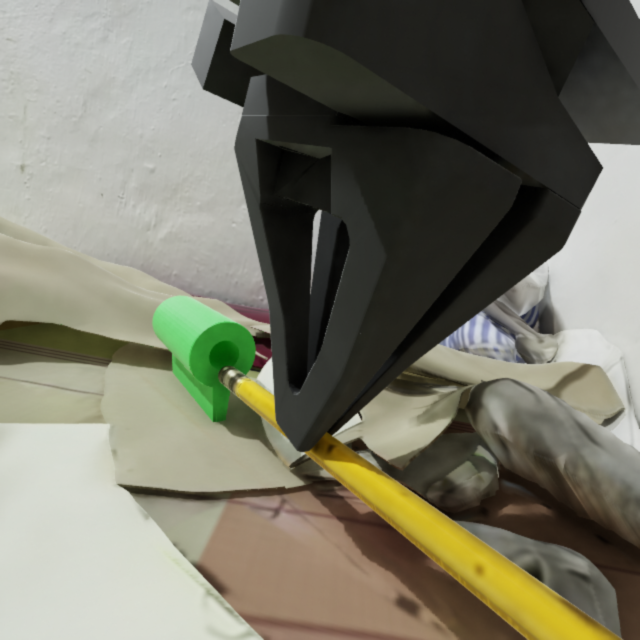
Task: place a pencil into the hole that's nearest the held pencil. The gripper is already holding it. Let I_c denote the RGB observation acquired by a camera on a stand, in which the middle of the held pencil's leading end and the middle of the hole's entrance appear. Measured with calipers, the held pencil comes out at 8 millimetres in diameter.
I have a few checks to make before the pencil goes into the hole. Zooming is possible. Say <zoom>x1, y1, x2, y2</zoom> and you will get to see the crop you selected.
<zoom>180, 330, 280, 430</zoom>
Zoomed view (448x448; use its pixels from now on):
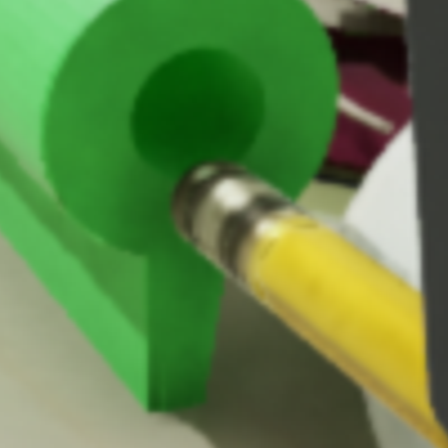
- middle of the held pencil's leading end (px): [208, 198]
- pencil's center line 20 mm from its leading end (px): [306, 272]
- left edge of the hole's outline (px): [130, 129]
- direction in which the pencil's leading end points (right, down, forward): [-0.59, -0.18, 0.79]
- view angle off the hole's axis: 27.9°
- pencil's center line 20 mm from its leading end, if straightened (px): [303, 280]
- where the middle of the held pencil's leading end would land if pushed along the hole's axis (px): [197, 188]

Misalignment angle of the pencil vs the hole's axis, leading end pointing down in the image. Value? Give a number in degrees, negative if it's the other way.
1.6

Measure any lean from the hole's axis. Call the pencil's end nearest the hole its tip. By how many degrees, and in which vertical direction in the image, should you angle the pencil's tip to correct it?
1.6° up

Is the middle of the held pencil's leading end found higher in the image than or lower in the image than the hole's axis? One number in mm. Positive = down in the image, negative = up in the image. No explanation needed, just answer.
7.0

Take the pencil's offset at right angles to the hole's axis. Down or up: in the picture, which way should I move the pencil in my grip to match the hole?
up

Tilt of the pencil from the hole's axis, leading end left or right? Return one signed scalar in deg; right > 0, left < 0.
-0.9
